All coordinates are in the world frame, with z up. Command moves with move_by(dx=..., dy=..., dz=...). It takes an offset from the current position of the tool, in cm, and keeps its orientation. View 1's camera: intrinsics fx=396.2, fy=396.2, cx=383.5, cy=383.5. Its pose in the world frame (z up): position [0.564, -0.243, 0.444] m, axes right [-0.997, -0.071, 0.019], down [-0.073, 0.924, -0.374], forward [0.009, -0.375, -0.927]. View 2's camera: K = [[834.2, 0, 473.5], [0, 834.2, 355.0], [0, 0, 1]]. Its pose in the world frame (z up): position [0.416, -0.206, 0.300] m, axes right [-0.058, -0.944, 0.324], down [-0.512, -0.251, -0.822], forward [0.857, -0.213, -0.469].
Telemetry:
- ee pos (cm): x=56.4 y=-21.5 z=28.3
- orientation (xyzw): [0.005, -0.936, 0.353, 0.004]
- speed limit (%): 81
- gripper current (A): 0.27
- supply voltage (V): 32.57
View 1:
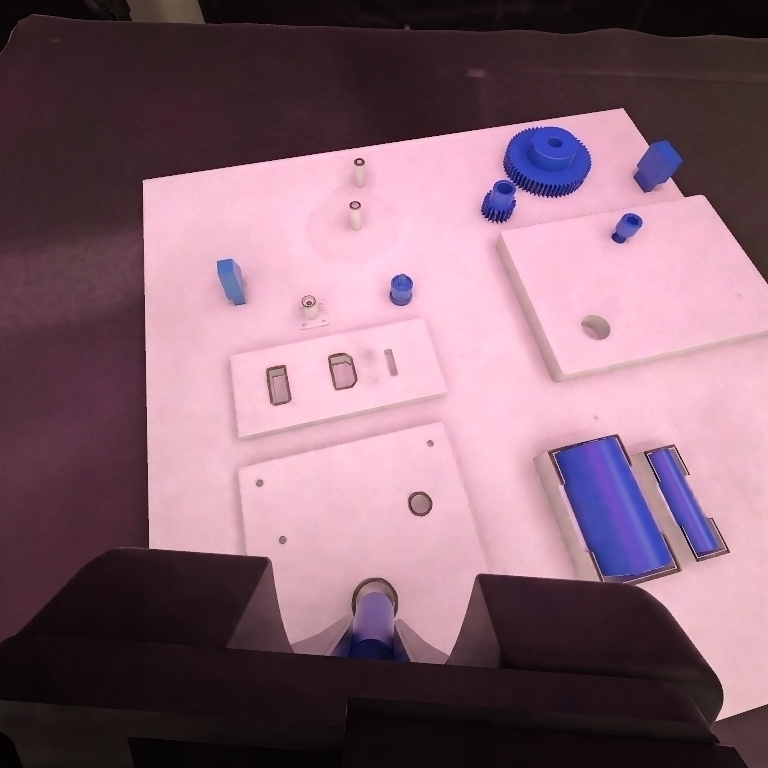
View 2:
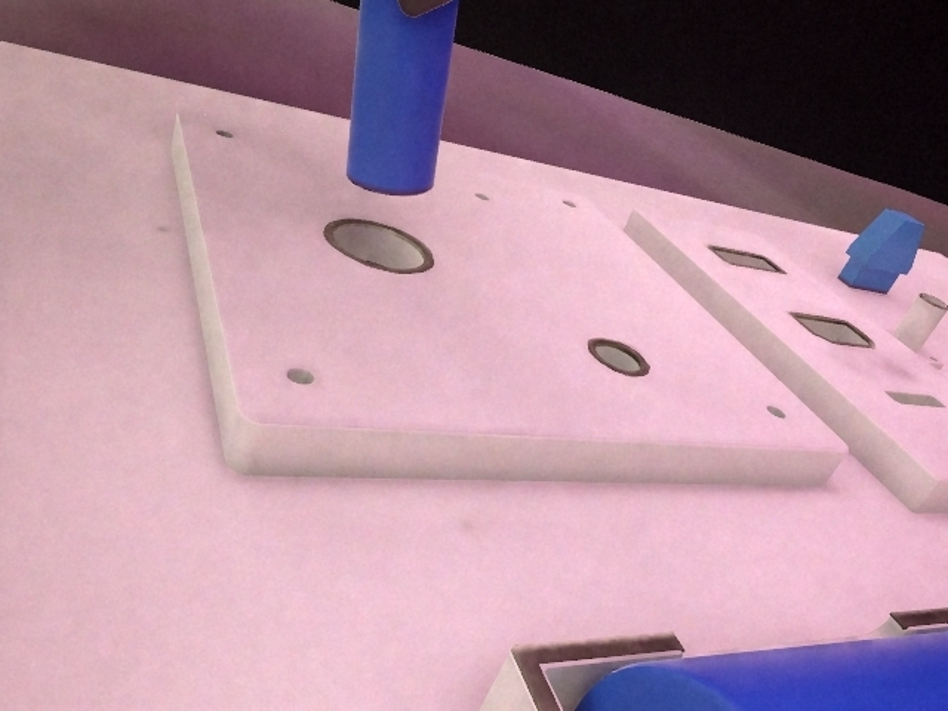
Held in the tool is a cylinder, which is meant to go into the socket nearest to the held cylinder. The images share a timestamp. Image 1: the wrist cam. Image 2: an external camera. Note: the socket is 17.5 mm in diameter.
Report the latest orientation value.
[0.005, -0.936, 0.353, 0.004]
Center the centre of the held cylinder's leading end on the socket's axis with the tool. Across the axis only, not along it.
move_by(dx=0.0, dy=-0.2, dz=0.0)
